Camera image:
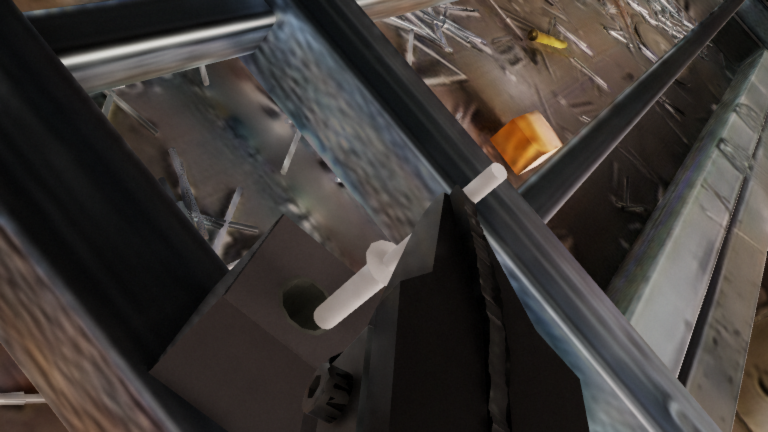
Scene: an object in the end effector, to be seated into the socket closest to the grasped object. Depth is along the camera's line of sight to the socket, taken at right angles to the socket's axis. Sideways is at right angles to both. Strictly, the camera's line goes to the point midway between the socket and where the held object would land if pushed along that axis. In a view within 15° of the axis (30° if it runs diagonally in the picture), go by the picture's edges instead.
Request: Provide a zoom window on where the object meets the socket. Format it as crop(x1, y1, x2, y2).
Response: crop(200, 180, 410, 390)
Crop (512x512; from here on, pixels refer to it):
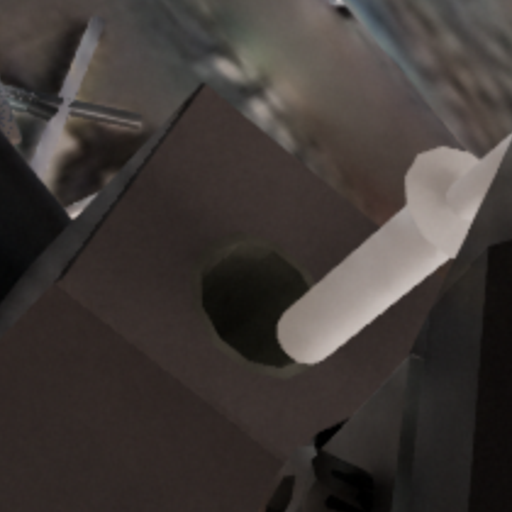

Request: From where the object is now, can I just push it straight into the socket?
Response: No. Swing the object's back end 8° to the far side, pivoting on its leading end. Move the object 4 mm toward the top of the picture. Then guide it straight in.
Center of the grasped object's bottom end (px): (304, 335)
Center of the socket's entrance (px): (261, 303)
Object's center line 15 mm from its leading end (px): (396, 257)
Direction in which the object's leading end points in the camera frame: [-0.51, 0.48, 0.71]
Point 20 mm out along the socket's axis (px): (404, 177)
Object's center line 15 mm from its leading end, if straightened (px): (412, 245)
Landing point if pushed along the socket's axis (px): (298, 340)
